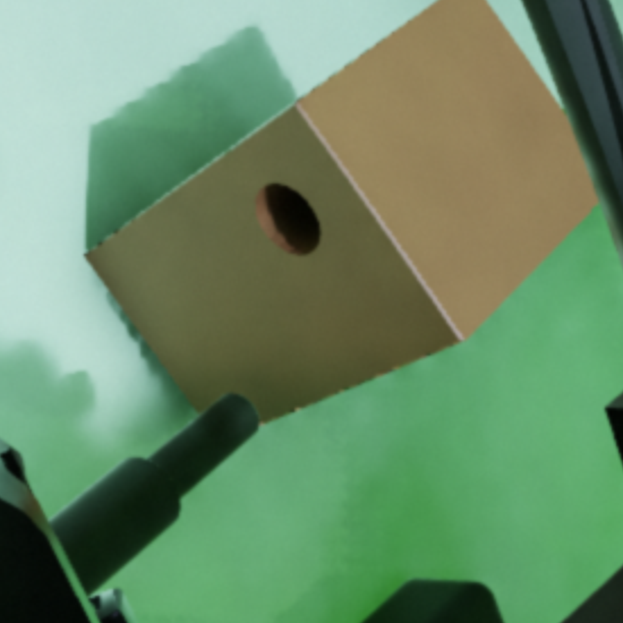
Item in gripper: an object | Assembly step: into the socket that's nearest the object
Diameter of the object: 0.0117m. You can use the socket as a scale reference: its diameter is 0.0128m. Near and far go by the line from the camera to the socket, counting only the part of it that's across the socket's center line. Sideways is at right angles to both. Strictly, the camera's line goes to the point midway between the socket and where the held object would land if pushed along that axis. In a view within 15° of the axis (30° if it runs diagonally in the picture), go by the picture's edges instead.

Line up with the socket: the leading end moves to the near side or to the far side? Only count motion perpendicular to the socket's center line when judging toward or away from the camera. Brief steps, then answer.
Leading end at [241, 412], socket at [287, 219]
Gap along the axis ≈ 23.2 mm
Pushed straight in, it lands at [329, 333]
Its miss has a component of 42.0 px to the far side
Scale that way ≈ 3.97 px/mm
Offset = 42.0 / 3.97 = 10.6 mm
Answer: near side
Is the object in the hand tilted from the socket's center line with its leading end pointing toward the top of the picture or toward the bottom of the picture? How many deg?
down, 1°
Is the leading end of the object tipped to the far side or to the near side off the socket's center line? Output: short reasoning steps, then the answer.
If it were straight, the object would be seen about 56° from end-on
It's seen about 49° from end-on
Its tail end leans 56 - 49 = 7° to the near side, so its leading end points to the far side
Answer: far side
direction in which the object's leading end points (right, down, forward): [0.66, -0.48, 0.58]
